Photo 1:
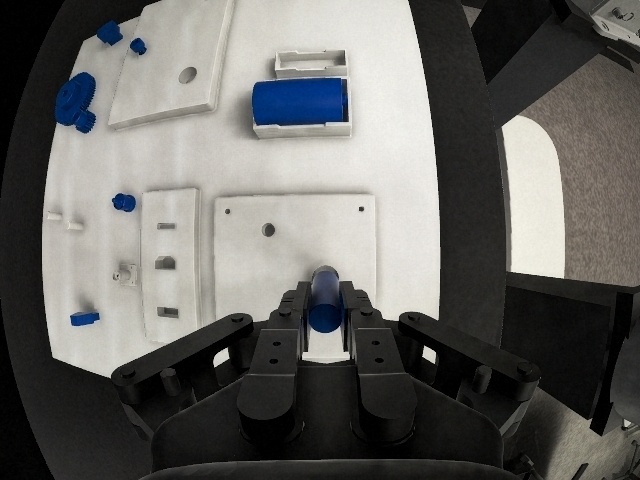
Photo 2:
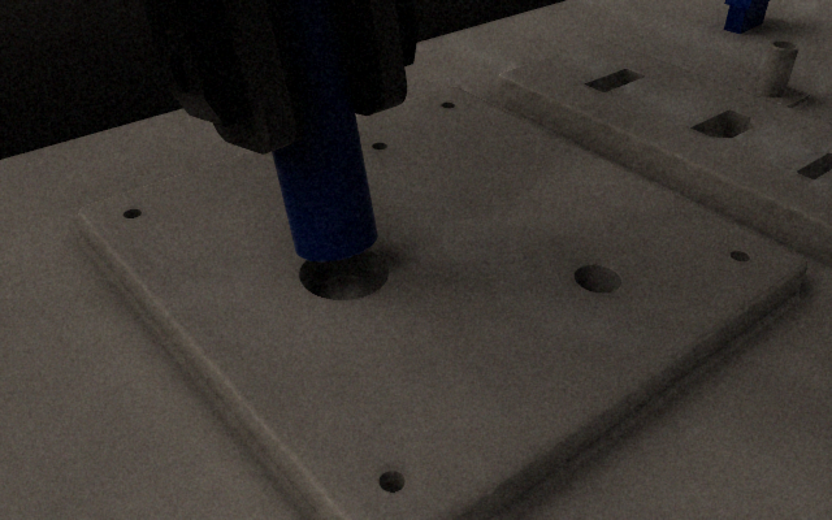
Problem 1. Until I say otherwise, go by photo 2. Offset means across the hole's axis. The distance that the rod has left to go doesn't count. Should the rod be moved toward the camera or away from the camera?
toward the camera
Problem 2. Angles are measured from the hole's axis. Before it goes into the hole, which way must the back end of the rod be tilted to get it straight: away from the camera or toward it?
The back end must be tilted 11° toward the camera.
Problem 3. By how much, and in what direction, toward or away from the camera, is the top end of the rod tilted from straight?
11° away from the camera
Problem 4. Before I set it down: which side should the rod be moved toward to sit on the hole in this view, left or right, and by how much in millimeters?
Right, 1.1 millimeters
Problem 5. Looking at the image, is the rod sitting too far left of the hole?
Yes
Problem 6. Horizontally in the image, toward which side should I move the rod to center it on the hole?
The right.
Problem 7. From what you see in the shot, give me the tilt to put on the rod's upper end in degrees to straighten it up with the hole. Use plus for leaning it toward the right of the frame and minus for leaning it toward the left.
9°
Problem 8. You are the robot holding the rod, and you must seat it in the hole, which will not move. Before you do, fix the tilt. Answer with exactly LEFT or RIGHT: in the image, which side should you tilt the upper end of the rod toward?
RIGHT
